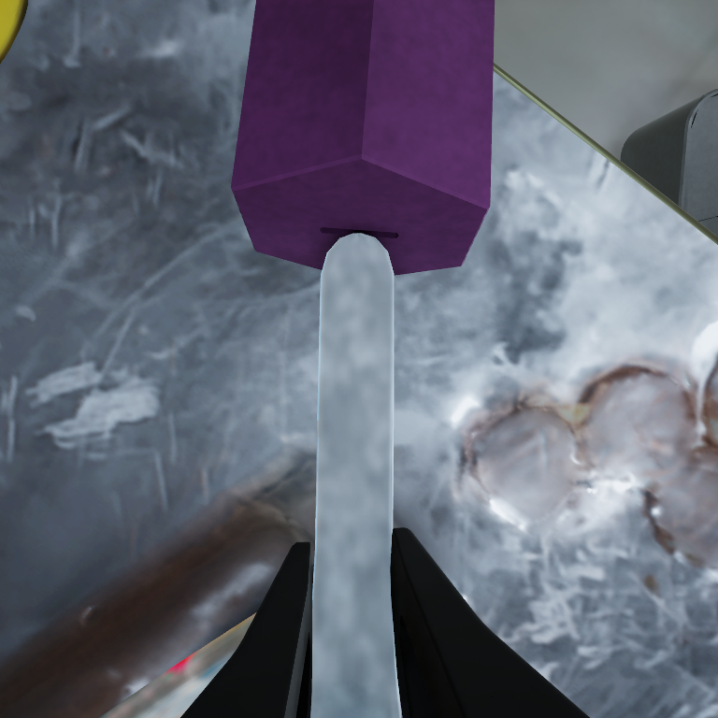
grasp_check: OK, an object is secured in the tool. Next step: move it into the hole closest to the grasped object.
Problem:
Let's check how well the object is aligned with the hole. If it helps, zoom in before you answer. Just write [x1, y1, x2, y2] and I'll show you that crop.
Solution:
[200, 140, 580, 520]
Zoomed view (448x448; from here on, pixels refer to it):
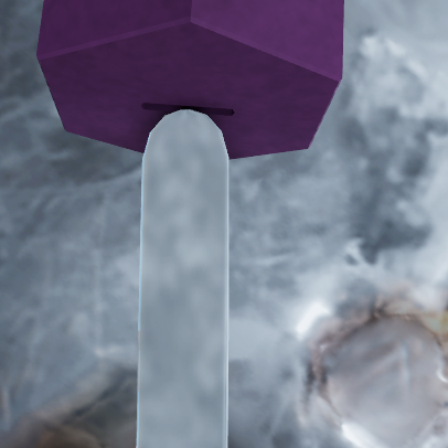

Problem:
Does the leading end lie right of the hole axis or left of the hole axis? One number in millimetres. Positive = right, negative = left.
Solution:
-0.3

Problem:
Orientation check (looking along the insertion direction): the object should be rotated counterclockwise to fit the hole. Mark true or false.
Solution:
False

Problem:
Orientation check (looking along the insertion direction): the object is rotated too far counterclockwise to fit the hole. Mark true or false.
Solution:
True

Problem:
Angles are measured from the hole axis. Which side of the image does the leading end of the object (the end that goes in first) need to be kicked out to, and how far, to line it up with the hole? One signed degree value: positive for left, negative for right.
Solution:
-4°

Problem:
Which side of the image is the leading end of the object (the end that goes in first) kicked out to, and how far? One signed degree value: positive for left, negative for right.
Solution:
4°

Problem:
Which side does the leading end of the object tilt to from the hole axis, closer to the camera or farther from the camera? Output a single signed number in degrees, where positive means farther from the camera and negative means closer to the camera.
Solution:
-3

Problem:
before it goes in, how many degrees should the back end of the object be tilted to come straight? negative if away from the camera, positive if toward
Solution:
+3°

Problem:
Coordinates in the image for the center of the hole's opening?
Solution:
[187, 109]

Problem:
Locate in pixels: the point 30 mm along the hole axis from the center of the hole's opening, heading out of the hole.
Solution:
[175, 269]

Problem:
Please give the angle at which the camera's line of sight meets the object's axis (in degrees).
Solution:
68 degrees

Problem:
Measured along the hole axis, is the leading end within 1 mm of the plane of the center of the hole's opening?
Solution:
Yes

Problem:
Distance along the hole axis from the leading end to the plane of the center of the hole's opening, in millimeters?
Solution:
0.6 mm

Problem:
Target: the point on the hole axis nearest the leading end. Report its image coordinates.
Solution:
[187, 112]

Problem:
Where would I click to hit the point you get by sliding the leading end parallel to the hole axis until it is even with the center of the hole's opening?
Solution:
[186, 108]
